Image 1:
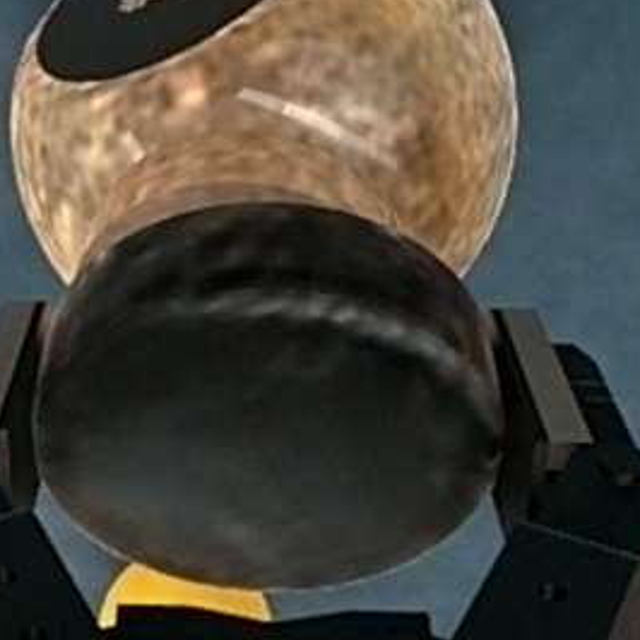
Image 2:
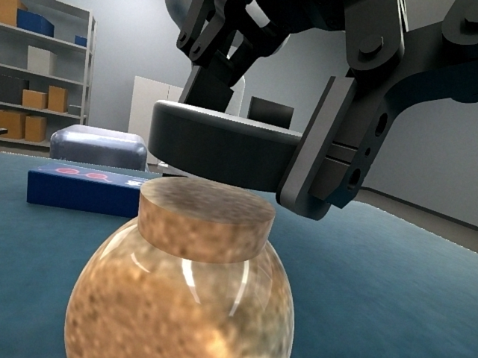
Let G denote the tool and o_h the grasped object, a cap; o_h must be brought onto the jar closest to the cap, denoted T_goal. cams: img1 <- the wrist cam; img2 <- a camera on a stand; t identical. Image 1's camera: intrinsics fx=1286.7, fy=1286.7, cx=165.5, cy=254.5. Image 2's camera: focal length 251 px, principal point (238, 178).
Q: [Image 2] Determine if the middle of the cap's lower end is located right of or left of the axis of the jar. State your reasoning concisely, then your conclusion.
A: Leading end at (233, 162), jar at (211, 195)
Gap along the axis ≈ 15.6 mm
Pushed straight on, it lands at (225, 199)
Its miss has a component of 14.9 px right
Scale that way ≈ 2.46 px/mm
Offset = 14.9 / 2.46 = 6.1 mm
Answer: right
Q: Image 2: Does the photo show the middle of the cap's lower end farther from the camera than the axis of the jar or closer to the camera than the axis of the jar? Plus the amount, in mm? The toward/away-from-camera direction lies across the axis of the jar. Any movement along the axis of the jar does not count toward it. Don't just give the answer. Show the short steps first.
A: Image 2: leading end at (233, 162), jar at (211, 195)
Image 1: leading end at (264, 372), jar at (241, 319)
Let g be the gap along the axis, d the offset away from image 2's camera, and s the offset to the right in image 2
s ≈ 6.1 mm
In image 2 it looks 14.7 mm out along the axis: 0.96 g + 0.29 d - 0.01 s = 14.7
In image 1 it looks 4.2 mm across the axis (right is positive): -0.79 d + 0.61 s = 4.2
Solving: g = 15.6 mm, d = -0.6 mm
Answer: 0.6 mm closer
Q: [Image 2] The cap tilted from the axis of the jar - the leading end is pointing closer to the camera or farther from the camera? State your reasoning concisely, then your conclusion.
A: If it were straight, the cap would be seen about 82° from end-on
It's seen about 79° from end-on
Its tail end leans 82 - 79 = 3° closer to the camera, so its leading end points farther from the camera
Answer: farther
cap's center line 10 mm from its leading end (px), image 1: (264, 424)
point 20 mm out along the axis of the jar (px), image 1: (232, 412)
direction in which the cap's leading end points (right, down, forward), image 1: [0.05, -0.66, 0.75]
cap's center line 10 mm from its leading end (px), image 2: (239, 137)
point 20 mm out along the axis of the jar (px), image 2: (220, 147)
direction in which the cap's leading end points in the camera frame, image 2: [-0.24, 0.94, 0.26]
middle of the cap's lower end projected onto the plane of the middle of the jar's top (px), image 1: (270, 301)
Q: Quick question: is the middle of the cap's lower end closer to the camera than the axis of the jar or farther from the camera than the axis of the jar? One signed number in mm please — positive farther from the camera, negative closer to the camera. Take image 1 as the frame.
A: -4.4
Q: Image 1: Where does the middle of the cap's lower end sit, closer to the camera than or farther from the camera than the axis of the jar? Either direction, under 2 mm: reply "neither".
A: closer
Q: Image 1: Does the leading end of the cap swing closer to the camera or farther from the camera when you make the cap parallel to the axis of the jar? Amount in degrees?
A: 1° farther
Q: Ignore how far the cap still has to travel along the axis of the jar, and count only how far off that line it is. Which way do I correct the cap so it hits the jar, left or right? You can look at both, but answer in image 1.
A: left
